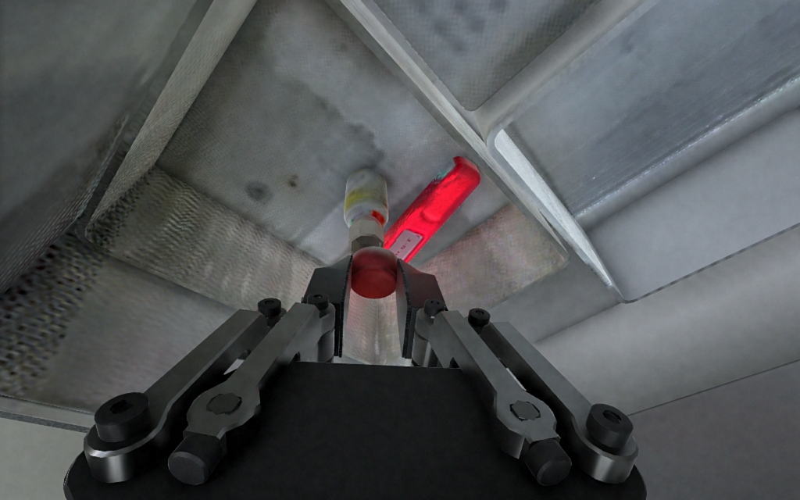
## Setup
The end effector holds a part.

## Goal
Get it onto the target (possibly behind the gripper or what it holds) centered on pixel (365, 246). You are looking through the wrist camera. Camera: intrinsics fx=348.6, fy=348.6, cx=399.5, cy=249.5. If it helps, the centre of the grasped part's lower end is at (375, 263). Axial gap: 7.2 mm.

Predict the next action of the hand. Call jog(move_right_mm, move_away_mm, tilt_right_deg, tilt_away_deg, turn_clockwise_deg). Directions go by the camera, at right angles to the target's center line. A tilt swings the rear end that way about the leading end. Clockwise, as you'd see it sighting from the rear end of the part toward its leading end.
jog(-4.3, -4.0, 4, 0, 0)
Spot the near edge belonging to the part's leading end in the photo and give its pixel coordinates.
(375, 245)
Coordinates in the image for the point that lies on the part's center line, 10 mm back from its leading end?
(373, 279)
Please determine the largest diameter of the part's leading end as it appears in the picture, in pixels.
48 px
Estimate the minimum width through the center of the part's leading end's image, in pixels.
34 px
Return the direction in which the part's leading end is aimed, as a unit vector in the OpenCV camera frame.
[0.01, -0.69, 0.73]
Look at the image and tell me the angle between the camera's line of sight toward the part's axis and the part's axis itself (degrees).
46°
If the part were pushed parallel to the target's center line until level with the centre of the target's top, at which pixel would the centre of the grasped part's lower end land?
(374, 252)
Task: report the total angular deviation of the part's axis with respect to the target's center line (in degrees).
4°
